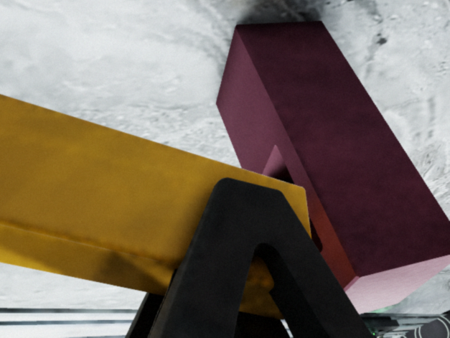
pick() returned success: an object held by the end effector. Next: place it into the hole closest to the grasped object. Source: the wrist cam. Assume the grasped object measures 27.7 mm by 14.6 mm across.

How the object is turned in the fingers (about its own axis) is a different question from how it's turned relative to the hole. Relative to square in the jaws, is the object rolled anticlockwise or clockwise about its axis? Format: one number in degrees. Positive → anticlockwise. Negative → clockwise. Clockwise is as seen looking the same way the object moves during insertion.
2
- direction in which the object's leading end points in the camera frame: [0.91, 0.28, 0.31]

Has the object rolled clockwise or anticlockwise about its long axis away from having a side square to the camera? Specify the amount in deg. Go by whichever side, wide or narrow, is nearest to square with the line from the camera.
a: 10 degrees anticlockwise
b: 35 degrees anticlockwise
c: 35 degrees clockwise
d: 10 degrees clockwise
b
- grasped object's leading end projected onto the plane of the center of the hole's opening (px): (328, 244)
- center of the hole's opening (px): (287, 211)
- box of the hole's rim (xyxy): [258, 143, 324, 280]
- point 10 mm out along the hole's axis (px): (253, 217)

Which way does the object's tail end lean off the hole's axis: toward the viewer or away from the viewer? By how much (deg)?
toward, 6 degrees

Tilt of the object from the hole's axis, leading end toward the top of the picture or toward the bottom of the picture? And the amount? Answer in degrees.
down, 23 degrees

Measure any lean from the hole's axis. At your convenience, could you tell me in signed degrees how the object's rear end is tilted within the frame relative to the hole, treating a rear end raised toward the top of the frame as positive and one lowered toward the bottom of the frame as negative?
+23°

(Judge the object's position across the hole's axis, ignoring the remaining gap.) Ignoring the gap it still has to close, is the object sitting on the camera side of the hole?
Yes
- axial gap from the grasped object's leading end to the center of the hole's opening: 8.5 mm
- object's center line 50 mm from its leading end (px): (76, 195)
